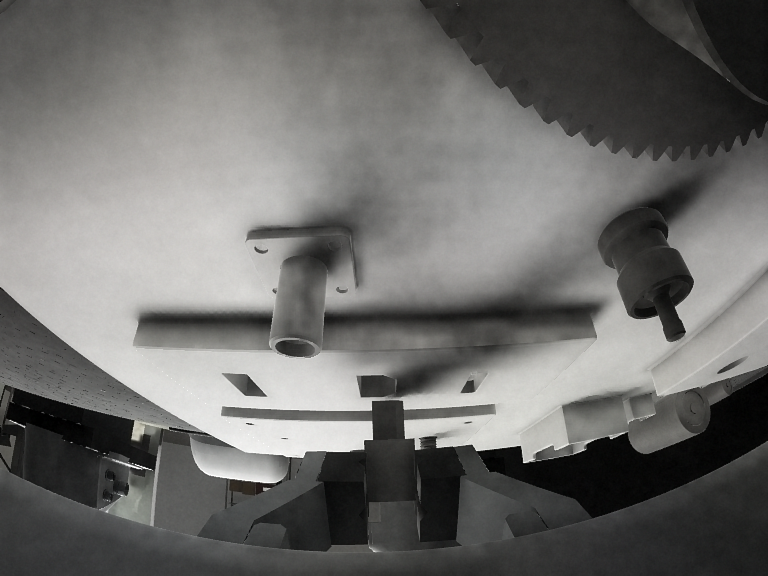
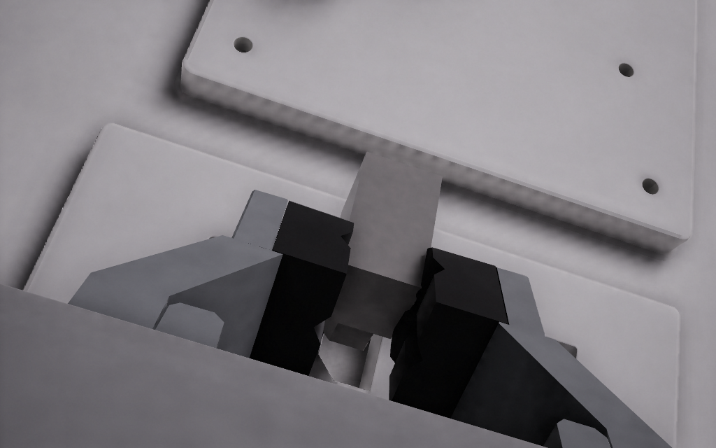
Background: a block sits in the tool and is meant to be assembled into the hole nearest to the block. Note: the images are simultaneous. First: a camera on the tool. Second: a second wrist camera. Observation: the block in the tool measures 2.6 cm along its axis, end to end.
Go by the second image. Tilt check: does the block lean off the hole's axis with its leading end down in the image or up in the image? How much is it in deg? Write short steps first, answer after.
Leading end at (349, 301)
20 mm back along its center line: (382, 238)
If it were straight, that would be at (379, 257)
The difference has a component of 19.9 px up in the image
At about 6.12 px/mm, that's 19.9 / 6.12 = 3.3 mm
Its rear end leans asin(3.3 / 20) = 9° that way, so its leading end points down in the image
=> 9° down
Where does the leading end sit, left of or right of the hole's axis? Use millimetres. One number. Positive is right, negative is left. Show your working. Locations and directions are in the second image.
Leading end at (349, 301), hole at (355, 331)
Gap along the axis ≈ 3.8 mm
Pushed straight in, it lands at (345, 309)
Its miss has a component of 10.3 px left
Scale that way ≈ 5.58 px/mm
Offset = 10.3 / 5.58 = 1.8 mm
=> -1.8
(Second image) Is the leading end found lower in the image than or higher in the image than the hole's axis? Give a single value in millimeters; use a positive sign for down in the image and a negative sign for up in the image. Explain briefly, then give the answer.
Leading end at (349, 301), hole at (355, 331)
Gap along the axis ≈ 3.8 mm
Pushed straight in, it lands at (345, 309)
Its miss has a component of 21.3 px up in the image
Scale that way ≈ 5.46 px/mm
Offset = 21.3 / 5.46 = 3.9 mm
=> -3.9
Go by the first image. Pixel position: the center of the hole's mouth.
(377, 387)
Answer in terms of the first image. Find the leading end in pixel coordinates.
(387, 404)
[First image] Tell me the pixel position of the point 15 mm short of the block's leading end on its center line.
(389, 457)
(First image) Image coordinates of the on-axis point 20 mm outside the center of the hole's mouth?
(378, 460)
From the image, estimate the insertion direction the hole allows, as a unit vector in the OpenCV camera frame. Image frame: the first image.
[-0.03, -0.83, 0.56]
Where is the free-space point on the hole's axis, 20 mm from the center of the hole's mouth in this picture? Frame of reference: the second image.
(385, 291)
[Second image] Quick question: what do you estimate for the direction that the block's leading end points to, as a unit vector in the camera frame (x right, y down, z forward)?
[-0.26, 0.56, 0.79]
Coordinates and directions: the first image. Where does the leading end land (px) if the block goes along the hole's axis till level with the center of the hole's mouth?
(386, 391)
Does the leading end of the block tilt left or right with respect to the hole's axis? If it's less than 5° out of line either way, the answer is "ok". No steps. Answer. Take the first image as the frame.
ok
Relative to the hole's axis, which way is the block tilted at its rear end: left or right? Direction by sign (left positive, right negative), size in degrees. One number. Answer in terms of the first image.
-1
